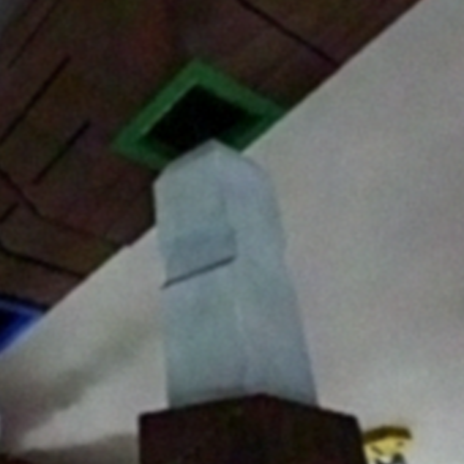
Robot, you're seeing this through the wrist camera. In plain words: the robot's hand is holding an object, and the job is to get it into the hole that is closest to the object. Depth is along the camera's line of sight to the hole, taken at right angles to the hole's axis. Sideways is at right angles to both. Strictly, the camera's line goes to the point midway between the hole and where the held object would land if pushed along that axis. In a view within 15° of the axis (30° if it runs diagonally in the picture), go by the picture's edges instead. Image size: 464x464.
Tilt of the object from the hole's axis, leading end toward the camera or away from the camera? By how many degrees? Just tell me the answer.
toward, 8 deg
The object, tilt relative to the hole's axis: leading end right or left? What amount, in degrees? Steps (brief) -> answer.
Leading end at (209, 161)
30 mm back along its center line: (238, 377)
If it were straight, that would be at (285, 358)
The difference has a component of 52.5 px left
At about 9.06 px/mm, that's 52.5 / 9.06 = 5.8 mm
Its rear end leans asin(5.8 / 30) = 11° that way, so its leading end points right
So: right, 11 deg
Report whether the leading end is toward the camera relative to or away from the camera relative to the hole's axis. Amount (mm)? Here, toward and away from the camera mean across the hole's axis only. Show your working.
Leading end at (209, 161), hole at (197, 130)
Gap along the axis ≈ 10.4 mm
Pushed straight in, it lands at (191, 113)
Its miss has a component of 17.3 px toward the camera
Scale that way ≈ 4.34 px/mm
Offset = 17.3 / 4.34 = 4.0 mm
So: toward, 4.0 mm
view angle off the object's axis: 58 deg
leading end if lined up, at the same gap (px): (215, 177)
